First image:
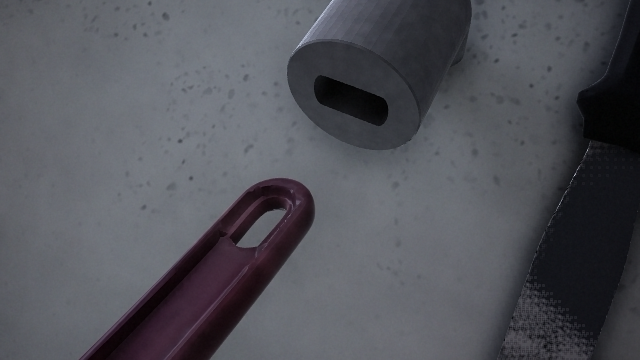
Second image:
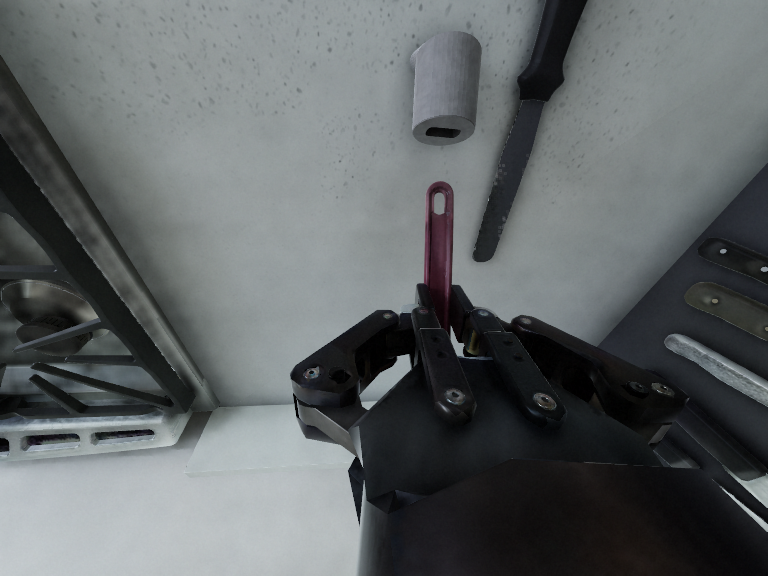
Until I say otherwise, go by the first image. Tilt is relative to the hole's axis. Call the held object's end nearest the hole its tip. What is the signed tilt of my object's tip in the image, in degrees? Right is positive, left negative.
7°

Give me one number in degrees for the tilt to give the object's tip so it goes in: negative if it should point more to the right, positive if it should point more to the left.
+7°

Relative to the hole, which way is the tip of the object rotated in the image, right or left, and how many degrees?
Right, 7 degrees

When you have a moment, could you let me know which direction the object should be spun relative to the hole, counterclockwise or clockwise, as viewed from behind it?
Clockwise

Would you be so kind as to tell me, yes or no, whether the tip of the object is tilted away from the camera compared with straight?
Yes

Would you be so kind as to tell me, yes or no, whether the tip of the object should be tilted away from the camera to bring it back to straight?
No
